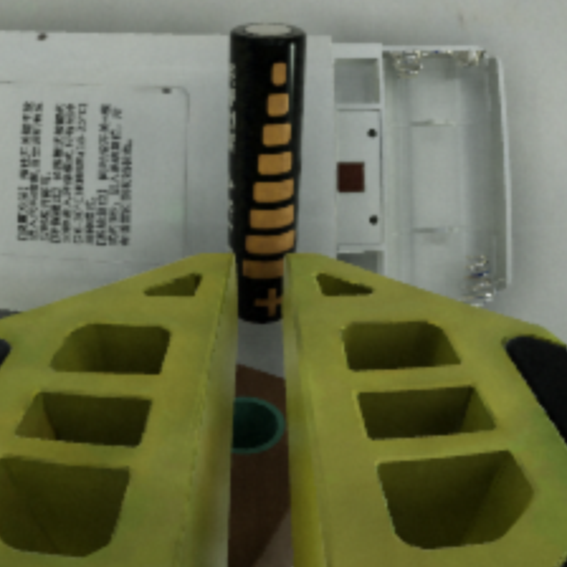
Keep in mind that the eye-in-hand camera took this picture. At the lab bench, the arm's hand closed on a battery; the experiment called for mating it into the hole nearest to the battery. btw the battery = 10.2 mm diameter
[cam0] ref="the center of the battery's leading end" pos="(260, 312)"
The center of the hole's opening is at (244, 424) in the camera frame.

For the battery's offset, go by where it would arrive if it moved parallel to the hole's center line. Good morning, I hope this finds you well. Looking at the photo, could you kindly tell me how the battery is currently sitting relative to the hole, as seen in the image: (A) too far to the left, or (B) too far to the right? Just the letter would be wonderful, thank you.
B
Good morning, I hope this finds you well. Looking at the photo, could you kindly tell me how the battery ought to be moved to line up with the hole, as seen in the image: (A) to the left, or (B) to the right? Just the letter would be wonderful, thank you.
A
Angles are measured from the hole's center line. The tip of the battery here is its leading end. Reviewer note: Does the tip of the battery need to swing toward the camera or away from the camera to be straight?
The tip needs to swing 4° away from the camera.
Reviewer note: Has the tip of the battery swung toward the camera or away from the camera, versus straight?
The tip has swung 4° toward the camera.
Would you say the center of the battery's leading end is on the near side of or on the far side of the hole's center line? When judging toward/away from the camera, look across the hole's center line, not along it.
Far side
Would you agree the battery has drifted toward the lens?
No
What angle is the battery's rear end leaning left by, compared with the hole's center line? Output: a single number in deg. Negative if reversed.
-1
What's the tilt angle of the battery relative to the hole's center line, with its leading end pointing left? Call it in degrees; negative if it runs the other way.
1
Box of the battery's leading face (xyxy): [227, 294, 293, 331]
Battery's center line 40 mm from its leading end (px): (267, 62)
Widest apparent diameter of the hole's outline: 67 px
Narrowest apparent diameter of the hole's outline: 47 px
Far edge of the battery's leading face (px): (260, 294)
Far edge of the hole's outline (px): (244, 401)
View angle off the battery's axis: 54°
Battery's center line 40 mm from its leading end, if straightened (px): (262, 69)
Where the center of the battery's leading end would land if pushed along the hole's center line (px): (259, 406)
